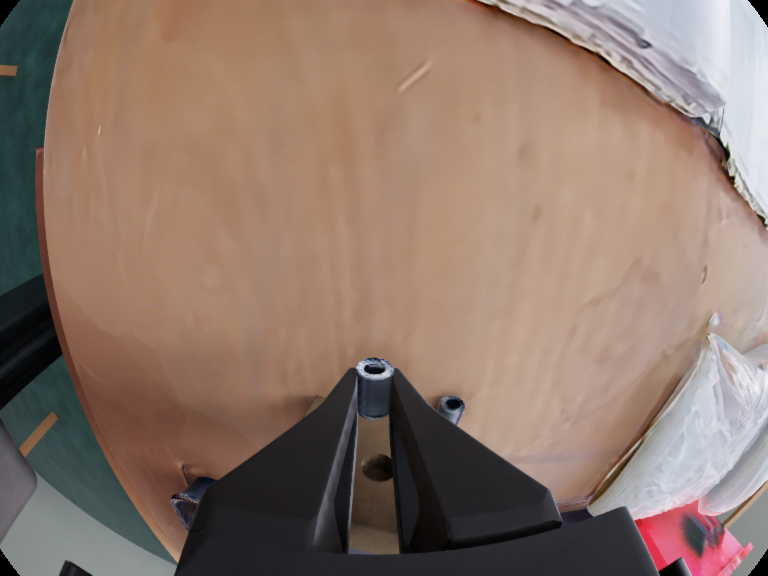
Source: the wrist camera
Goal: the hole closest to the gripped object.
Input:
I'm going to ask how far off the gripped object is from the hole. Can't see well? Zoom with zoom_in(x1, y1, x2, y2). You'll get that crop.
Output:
zoom_in(230, 330, 440, 540)
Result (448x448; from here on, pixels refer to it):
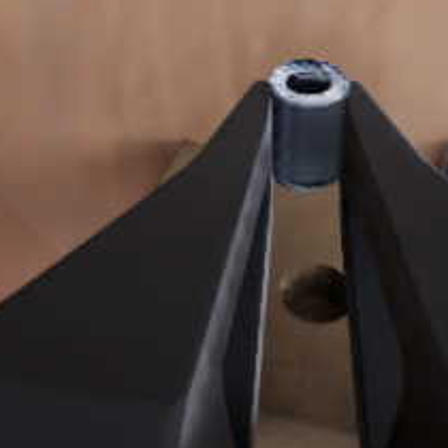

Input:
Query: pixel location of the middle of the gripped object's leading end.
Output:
[306, 168]

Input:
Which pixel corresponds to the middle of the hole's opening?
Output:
[317, 292]

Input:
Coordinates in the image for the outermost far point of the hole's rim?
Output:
[322, 264]

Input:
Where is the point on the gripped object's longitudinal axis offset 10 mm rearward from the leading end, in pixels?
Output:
[307, 123]

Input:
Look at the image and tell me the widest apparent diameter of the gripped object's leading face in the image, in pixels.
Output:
75 px

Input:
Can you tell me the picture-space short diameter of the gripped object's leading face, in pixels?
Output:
50 px

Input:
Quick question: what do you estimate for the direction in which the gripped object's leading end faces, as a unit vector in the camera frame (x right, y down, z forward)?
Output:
[-0.03, 0.93, 0.36]

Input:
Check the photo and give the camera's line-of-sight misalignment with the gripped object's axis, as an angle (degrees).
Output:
47°

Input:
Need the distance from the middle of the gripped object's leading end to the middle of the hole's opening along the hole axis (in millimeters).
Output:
28.8 mm

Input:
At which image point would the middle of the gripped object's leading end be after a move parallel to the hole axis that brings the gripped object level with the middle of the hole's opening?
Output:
[288, 270]

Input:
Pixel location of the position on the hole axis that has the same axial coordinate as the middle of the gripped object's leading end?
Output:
[341, 191]

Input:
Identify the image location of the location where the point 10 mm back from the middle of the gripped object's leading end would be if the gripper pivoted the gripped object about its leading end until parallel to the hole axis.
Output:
[314, 123]

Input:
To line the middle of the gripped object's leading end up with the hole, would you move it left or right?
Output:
right

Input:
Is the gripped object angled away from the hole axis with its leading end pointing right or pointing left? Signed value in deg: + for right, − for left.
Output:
6

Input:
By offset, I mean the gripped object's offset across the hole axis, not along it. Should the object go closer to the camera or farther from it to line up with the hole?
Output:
Closer
